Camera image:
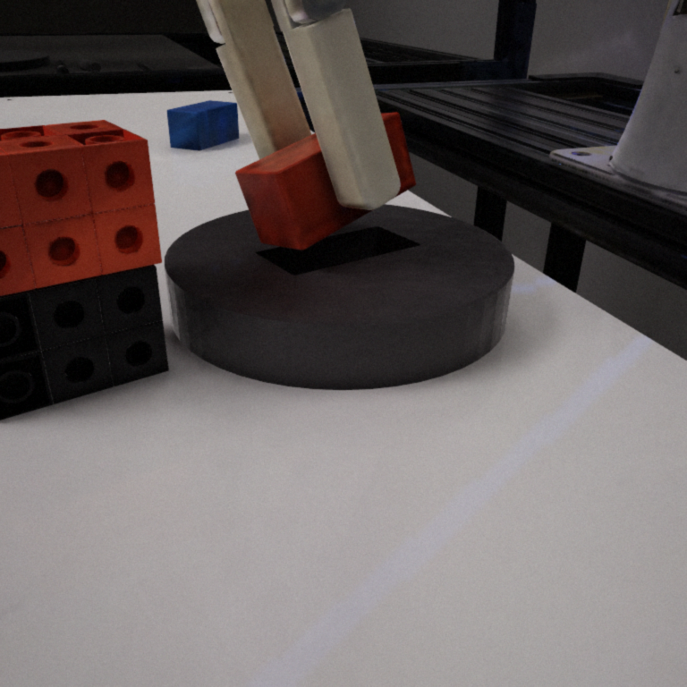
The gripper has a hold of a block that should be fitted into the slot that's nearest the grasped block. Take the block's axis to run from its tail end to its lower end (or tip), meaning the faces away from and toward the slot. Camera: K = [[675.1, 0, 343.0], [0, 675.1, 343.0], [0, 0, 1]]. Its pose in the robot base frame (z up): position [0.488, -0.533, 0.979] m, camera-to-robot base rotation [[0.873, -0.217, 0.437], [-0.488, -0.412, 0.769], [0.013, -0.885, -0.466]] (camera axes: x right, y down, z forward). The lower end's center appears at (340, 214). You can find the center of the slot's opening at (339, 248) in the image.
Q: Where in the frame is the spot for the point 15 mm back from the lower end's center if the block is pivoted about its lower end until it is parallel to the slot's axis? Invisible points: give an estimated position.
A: (340, 175)
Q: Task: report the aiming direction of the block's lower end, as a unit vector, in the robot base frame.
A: [0.27, -0.12, -0.96]
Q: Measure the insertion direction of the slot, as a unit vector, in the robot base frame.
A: [0.00, 0.00, -1.00]
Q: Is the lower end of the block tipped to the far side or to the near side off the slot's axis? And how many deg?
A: far side, 1 degree
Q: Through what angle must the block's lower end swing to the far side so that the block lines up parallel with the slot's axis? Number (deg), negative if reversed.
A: -1
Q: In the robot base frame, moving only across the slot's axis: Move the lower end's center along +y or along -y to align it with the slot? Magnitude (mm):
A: 0 mm
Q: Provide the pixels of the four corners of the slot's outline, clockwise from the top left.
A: (254, 252), (378, 225), (422, 244), (293, 275)
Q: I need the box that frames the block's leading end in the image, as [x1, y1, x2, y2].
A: [260, 182, 417, 251]
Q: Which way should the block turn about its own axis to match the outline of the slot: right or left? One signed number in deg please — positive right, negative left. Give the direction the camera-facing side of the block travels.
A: -5
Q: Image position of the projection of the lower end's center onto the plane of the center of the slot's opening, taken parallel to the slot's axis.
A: (339, 248)
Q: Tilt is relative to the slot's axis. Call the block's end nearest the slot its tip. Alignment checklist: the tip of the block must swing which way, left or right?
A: left
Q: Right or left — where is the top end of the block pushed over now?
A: It is pushed over to the left.
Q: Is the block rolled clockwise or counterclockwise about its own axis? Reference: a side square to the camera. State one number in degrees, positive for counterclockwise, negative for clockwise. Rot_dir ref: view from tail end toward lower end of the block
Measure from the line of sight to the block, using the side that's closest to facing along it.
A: +35
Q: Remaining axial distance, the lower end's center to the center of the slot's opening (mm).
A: 14 mm
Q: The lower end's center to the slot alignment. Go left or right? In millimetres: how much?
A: 0 mm
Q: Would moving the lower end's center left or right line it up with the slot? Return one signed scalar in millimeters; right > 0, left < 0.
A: 0
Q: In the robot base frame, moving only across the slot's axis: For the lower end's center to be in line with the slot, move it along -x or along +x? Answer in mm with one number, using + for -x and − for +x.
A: 0
